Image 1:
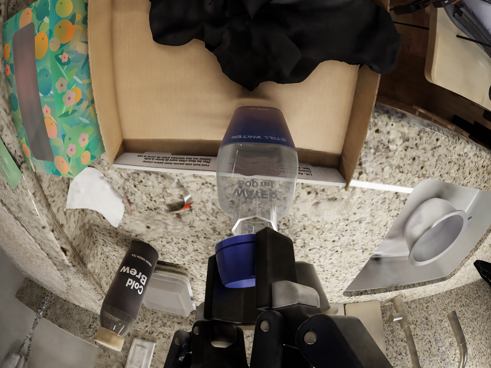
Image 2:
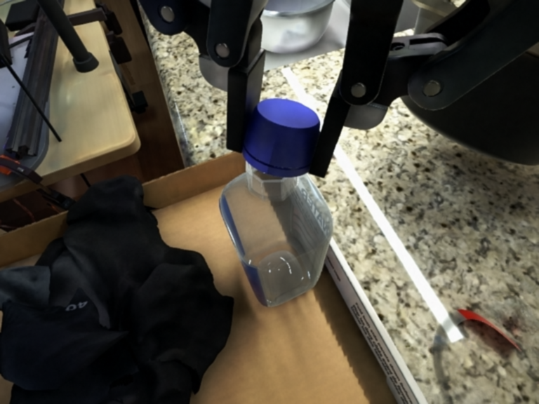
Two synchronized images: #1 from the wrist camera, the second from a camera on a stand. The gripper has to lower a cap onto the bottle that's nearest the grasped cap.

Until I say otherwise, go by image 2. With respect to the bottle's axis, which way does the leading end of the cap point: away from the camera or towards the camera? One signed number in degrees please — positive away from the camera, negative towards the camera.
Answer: -18
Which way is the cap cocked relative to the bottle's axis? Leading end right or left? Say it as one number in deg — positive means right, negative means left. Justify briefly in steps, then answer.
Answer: Leading end at (277,157)
20 mm back along its center line: (287,115)
If it were straight, that would be at (276,124)
The difference has a component of 12.3 px right
At about 2.55 px/mm, that's 12.3 / 2.55 = 4.8 mm
Its back end leans asin(4.8 / 20) = 14° that way, so its leading end points left
Final answer: -14
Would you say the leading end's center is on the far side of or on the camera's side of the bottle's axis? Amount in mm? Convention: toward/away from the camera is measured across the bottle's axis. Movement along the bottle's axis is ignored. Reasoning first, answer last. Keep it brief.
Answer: Image 2: leading end at (277,157), bottle at (271,160)
Image 1: leading end at (243,244), bottle at (254,232)
Let g be the gap along the axis, d the offset away from image 2's camera, and s the offset to the right in image 2
s ≈ 2.9 mm
In image 2 it looks 1.4 mm out along the axis: 0.61 g + 0.79 d - 0.01 s = 1.4
In image 1 it looks -5.7 mm across the axis (right is positive): 0.91 d - 0.42 s = -5.7
Solving: g = 8.7 mm, d = -4.9 mm
Final answer: 4.9 mm to the camera's side
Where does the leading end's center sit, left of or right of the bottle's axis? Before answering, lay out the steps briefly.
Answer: Leading end at (277,157), bottle at (271,160)
Gap along the axis ≈ 8.6 mm
Pushed straight on, it lands at (278,168)
Its miss has a component of 6.2 px right
Scale that way ≈ 2.13 px/mm
Offset = 6.2 / 2.13 = 2.9 mm
Final answer: right
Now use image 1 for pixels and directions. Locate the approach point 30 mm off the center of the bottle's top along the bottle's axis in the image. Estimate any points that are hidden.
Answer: (253,277)
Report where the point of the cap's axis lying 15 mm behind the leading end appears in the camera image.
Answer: (247,271)
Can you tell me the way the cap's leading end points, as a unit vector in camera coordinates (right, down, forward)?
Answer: [-0.13, -0.81, 0.58]
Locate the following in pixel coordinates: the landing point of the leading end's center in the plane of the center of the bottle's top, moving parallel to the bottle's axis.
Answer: (244,232)
